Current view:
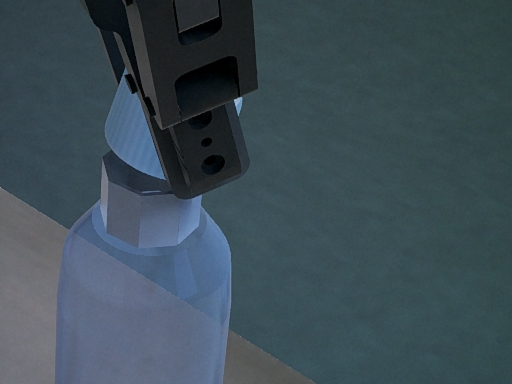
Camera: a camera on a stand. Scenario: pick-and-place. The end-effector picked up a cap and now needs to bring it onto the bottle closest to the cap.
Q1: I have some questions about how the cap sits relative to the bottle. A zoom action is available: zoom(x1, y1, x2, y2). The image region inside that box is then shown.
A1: zoom(50, 50, 270, 270)
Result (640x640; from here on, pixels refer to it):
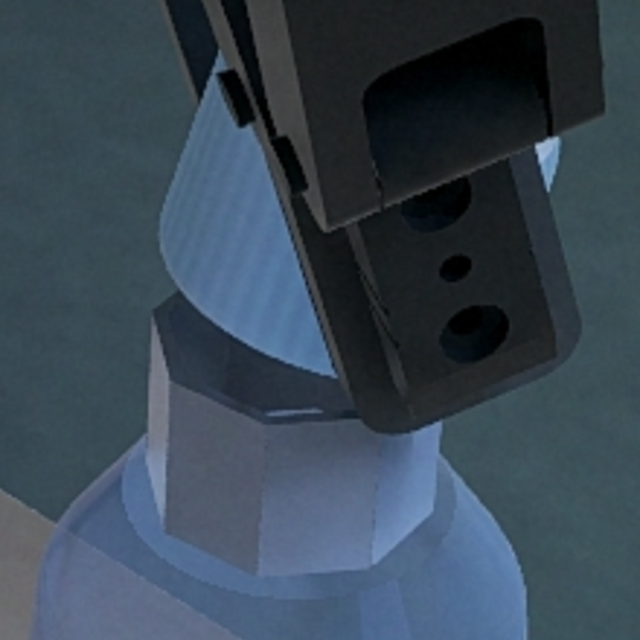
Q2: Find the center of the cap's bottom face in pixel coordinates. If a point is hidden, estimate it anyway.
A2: (329, 280)
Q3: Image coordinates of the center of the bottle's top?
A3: (299, 335)
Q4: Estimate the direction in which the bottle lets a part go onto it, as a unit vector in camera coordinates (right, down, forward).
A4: [-0.10, 0.79, 0.61]
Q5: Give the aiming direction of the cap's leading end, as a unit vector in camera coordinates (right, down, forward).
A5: [-0.31, 0.80, 0.52]
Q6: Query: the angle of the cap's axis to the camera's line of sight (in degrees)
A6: 59
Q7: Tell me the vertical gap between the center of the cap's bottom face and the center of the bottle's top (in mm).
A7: 7
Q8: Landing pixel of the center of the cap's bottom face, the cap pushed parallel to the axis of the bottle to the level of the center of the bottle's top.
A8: (326, 335)
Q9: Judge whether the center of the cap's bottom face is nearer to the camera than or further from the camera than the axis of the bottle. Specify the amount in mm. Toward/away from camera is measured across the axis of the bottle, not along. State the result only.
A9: 0 mm
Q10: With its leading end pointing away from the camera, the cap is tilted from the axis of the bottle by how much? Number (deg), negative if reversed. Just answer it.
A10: -4
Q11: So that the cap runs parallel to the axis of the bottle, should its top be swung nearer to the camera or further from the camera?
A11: nearer
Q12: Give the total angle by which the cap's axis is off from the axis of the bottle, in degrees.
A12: 13
